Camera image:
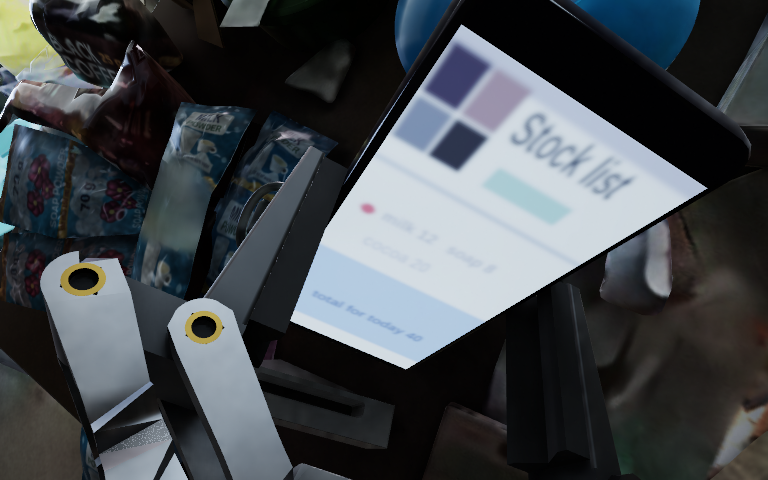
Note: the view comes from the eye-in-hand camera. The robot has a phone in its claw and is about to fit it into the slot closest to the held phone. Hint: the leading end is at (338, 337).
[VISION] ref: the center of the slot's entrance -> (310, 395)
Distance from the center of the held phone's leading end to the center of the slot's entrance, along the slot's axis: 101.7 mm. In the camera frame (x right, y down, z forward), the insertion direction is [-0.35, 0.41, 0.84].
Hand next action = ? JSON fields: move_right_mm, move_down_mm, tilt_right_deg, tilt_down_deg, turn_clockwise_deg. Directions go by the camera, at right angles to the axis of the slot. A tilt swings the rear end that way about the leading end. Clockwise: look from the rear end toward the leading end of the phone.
{"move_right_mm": 9.3, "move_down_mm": 14.7, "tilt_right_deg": -7, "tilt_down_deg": 8, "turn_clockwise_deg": -3}
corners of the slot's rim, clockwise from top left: (257, 371), (365, 402), (362, 419), (251, 388)
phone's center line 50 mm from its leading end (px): (388, 290)
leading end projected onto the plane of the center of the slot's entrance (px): (298, 371)
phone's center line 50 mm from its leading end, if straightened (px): (374, 307)
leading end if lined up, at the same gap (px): (357, 371)
